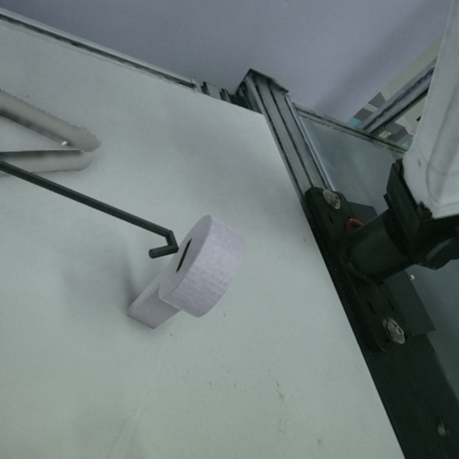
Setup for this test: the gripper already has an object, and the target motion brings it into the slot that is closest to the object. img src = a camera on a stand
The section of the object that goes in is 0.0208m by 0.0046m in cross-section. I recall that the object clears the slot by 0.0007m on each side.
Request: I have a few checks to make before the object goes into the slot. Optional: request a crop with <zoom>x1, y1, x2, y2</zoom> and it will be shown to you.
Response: <zoom>40, 140, 220, 320</zoom>
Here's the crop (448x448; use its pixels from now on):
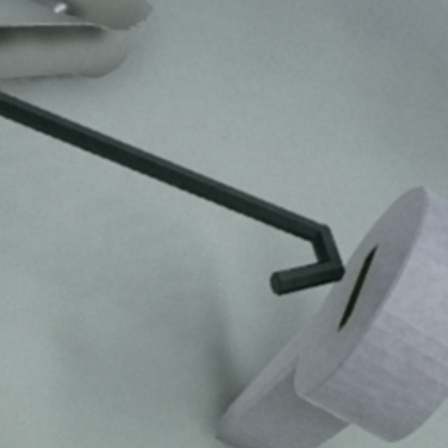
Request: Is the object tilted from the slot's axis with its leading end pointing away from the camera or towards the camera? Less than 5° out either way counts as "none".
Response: towards
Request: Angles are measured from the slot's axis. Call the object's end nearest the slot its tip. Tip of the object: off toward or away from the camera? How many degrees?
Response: Toward, 6°
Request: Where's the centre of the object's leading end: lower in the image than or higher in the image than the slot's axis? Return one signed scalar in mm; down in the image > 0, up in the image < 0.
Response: -0.8
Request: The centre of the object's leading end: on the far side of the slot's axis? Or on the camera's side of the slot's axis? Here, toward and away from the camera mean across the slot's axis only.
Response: camera's side
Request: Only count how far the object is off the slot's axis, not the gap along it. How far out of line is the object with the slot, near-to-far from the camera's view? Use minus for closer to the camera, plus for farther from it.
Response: -3.0 mm
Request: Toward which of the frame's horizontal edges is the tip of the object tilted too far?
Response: Toward the top edge
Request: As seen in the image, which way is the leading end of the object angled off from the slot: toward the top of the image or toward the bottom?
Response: top
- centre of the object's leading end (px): [344, 274]
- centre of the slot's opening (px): [357, 286]
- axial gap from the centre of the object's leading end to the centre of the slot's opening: 4.4 mm
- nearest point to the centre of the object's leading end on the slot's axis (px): [340, 276]
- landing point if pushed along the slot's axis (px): [362, 285]
